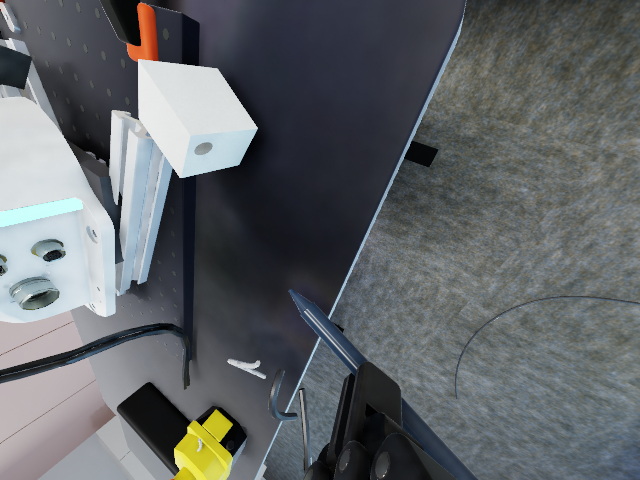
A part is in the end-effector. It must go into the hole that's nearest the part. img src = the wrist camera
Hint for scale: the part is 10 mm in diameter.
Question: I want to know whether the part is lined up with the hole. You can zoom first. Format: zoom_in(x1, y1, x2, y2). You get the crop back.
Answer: zoom_in(80, 110, 370, 400)
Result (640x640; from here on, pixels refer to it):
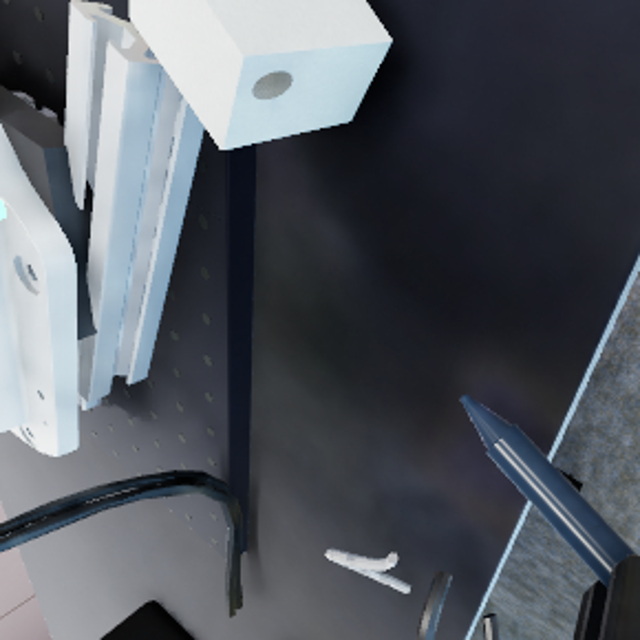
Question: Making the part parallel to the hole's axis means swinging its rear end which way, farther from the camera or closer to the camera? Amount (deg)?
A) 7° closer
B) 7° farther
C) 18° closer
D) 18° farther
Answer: D
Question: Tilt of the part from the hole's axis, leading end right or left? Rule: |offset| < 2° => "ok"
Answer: left
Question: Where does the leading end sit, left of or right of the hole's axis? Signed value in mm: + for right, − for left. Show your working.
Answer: Leading end at (462, 396), hole at (272, 85)
Gap along the axis ≈ 93.5 mm
Pushed straight in, it lands at (252, 90)
Its miss has a component of 19.4 px left
Scale that way ≈ 4.07 px/mm
Offset = 19.4 / 4.07 = 4.8 mm
So: -4.8
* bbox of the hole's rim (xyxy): [251, 71, 292, 99]
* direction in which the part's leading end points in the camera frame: [-0.70, -0.67, 0.24]
